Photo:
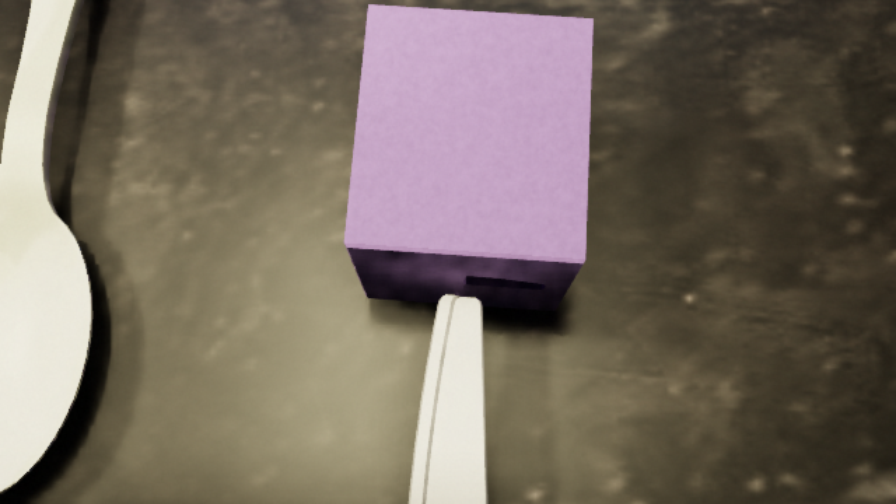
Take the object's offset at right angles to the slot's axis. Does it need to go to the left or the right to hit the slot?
right
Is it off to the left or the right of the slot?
left
